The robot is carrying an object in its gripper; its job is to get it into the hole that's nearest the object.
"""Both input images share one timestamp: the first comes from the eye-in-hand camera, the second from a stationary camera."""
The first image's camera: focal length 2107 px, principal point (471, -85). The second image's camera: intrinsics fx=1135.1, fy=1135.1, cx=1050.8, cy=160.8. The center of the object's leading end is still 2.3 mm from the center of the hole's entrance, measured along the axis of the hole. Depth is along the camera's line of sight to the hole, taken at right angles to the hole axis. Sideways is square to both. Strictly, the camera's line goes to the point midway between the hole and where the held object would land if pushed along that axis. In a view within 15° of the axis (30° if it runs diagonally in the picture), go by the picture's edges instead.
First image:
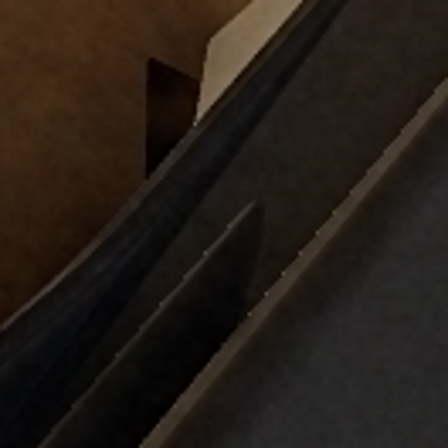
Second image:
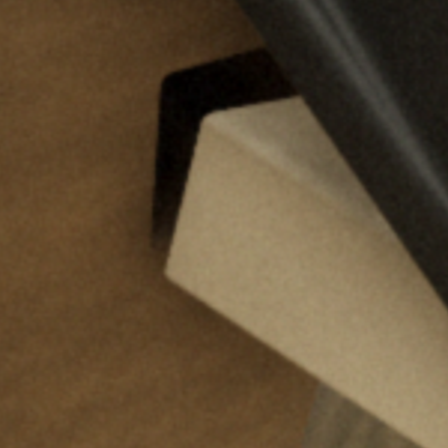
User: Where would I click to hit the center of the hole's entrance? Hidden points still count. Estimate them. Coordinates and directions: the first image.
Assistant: (225, 167)

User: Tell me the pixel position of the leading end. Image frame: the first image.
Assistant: (264, 141)

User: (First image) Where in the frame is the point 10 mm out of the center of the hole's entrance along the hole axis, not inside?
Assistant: (335, 73)

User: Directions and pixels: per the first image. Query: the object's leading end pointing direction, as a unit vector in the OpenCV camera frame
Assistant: [-0.68, 0.58, 0.43]

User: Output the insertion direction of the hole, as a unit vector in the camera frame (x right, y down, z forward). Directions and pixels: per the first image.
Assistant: [-0.67, 0.59, 0.44]

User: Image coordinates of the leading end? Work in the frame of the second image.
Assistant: (267, 175)

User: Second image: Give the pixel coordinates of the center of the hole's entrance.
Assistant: (256, 133)

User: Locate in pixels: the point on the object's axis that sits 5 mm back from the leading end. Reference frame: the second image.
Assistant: (337, 219)

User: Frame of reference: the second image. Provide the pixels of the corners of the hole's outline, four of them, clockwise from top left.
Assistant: (160, 75), (355, 21), (331, 180), (149, 254)

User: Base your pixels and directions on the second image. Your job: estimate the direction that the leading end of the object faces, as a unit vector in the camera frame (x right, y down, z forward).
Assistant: [-0.86, -0.50, 0.12]

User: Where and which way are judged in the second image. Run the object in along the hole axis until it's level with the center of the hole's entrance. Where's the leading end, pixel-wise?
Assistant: (236, 155)

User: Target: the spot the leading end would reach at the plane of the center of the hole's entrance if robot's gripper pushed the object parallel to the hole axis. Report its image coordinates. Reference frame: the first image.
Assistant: (240, 161)

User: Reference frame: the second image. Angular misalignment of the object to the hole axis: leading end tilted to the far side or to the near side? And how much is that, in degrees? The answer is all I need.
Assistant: 0°

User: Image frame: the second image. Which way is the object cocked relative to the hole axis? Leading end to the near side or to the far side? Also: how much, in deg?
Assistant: 0°

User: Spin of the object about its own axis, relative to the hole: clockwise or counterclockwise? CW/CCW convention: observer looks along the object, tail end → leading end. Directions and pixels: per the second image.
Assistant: clockwise

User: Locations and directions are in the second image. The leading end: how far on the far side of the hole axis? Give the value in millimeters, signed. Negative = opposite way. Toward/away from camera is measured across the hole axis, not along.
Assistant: 0.0
